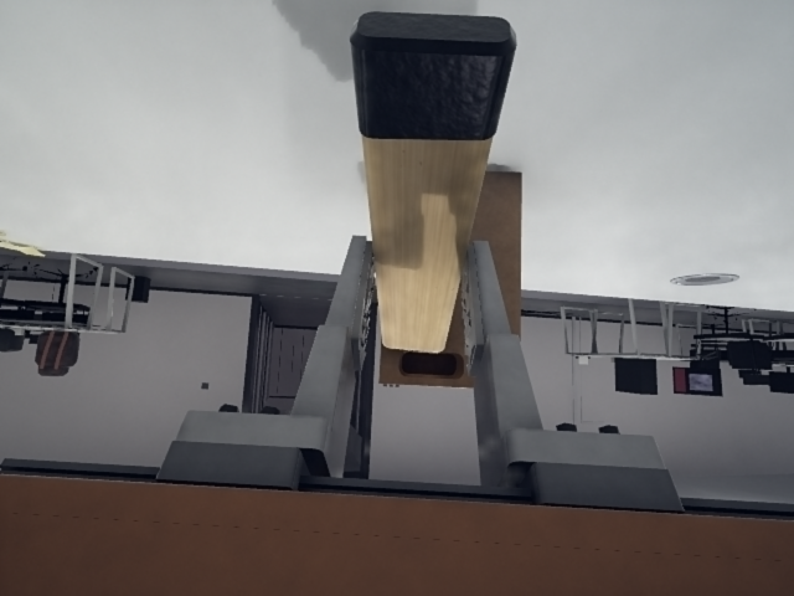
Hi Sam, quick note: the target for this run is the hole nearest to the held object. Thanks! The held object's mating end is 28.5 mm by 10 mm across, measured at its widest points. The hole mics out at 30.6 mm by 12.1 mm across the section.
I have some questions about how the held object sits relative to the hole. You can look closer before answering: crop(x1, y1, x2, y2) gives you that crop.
crop(240, 150, 530, 440)
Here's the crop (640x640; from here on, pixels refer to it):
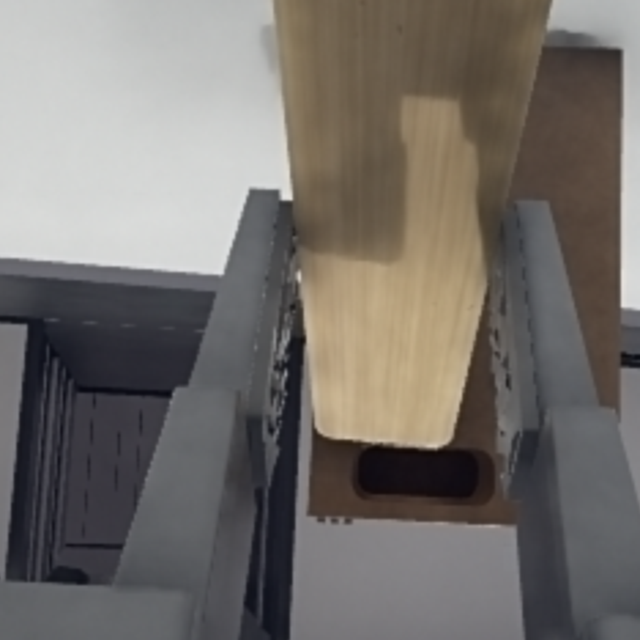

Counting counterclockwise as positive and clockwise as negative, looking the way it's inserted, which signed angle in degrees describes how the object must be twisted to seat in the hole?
2°

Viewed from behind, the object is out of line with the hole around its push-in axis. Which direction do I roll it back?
Counterclockwise

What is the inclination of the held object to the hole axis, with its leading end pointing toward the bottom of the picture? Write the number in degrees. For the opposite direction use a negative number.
21

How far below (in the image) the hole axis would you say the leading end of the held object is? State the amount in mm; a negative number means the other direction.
-11

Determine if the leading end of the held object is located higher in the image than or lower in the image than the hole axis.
Higher

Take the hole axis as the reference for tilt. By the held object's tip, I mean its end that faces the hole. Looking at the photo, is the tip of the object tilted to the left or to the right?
To the left.

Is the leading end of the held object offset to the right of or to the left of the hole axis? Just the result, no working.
Left

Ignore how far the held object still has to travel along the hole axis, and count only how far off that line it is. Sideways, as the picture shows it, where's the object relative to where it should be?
Too far left

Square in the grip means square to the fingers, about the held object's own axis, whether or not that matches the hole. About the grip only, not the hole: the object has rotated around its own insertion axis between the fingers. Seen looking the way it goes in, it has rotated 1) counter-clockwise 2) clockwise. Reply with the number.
2

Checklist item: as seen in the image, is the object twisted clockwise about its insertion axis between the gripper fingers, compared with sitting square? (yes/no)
Yes

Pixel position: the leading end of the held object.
(384, 423)

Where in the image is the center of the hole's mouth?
(423, 475)

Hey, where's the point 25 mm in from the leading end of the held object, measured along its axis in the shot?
(387, 368)

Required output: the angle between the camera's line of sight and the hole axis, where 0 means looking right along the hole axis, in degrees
2

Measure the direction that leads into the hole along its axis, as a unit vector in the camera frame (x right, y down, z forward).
[0.04, 0.14, 0.99]

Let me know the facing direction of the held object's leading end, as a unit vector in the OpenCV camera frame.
[0.01, 0.49, 0.87]

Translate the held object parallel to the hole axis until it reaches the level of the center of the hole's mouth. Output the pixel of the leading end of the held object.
(384, 424)
